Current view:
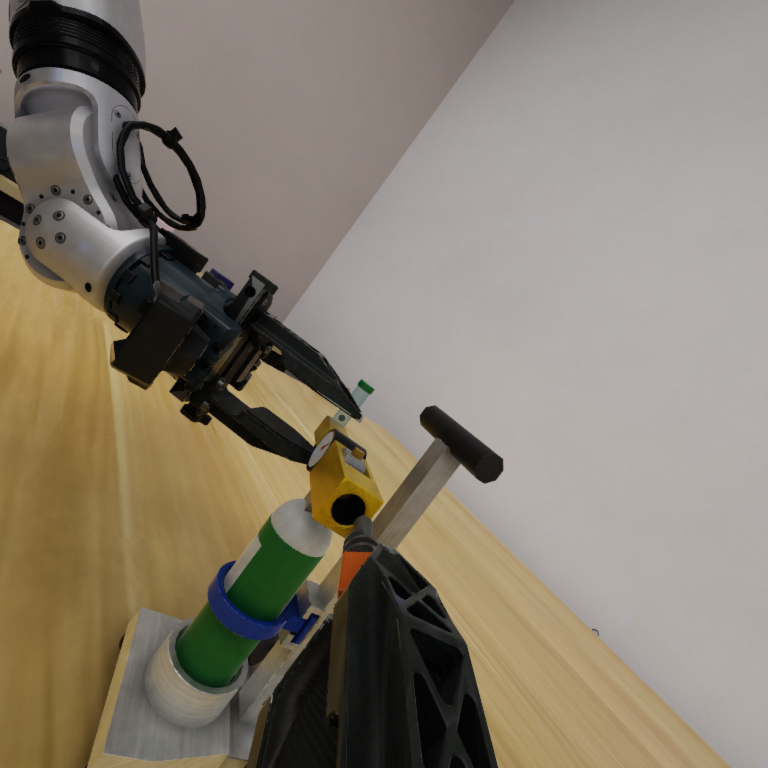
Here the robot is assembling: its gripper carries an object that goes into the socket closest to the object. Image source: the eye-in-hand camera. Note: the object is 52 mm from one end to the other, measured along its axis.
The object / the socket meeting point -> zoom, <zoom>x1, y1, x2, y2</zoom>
<zoom>300, 490, 400, 590</zoom>
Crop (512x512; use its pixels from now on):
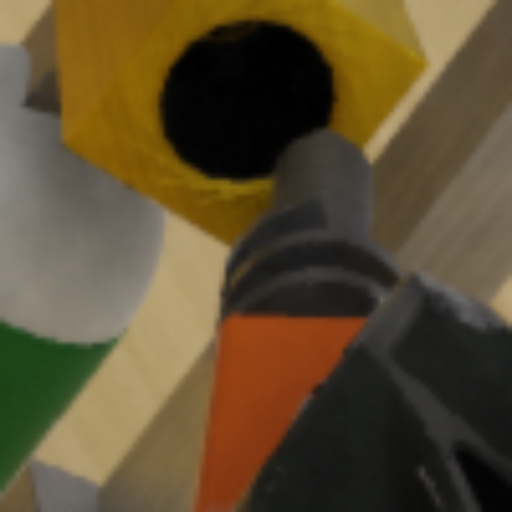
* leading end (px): [326, 142]
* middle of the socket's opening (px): [249, 104]
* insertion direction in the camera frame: [-0.18, -0.21, 0.96]
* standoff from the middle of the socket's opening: 0.39 cm
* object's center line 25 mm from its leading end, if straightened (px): [380, 348]
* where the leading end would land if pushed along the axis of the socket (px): [319, 116]
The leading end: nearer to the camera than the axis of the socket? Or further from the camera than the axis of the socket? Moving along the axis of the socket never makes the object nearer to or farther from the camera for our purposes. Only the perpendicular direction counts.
further
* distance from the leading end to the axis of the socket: 0.53 cm
